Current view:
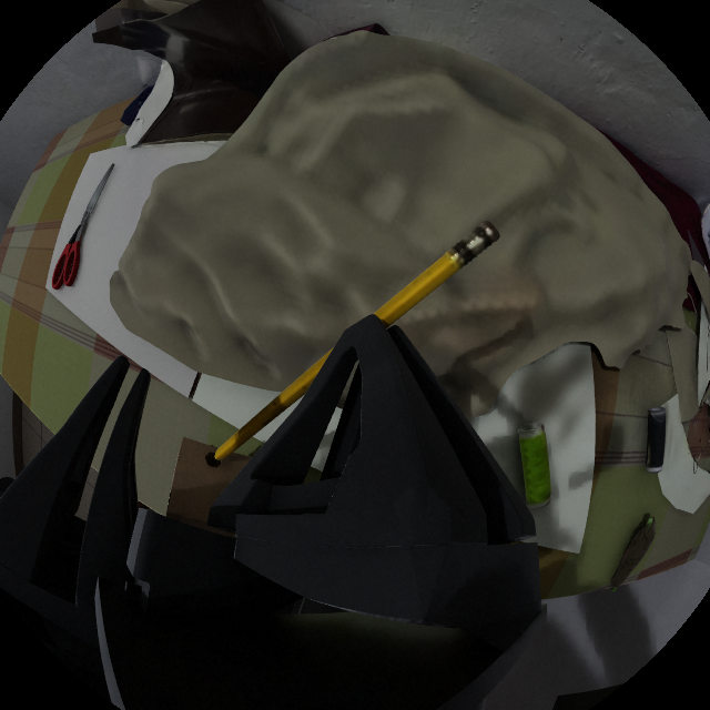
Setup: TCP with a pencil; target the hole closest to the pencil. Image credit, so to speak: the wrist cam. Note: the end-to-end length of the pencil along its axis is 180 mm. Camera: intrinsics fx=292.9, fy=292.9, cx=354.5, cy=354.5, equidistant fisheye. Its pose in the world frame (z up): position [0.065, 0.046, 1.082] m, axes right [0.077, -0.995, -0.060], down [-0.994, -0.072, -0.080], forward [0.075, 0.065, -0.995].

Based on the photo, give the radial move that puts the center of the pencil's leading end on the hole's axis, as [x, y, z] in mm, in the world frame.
[-0.2, 1.0, 1.6]
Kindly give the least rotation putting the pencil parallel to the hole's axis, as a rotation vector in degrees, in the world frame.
[-5, 3, 13]
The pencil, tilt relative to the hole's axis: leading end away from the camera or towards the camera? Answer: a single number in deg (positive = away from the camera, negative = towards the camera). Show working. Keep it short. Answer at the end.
Leading end at (216, 457)
50 mm back along its center line: (258, 422)
If it were straight, that would be at (241, 404)
The difference has a component of 6.2 px towards the camera
At about 1.38 px/mm, that's 6.2 / 1.38 = 4.5 mm
Its rear end leans asin(4.5 / 50) = 5° that way, so its leading end points away from the camera
Final answer: +5
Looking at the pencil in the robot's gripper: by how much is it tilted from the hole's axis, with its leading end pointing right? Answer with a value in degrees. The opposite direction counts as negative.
-13
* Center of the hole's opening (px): (213, 459)
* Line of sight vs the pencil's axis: 33°
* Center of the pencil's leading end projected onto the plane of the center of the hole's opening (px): (216, 459)
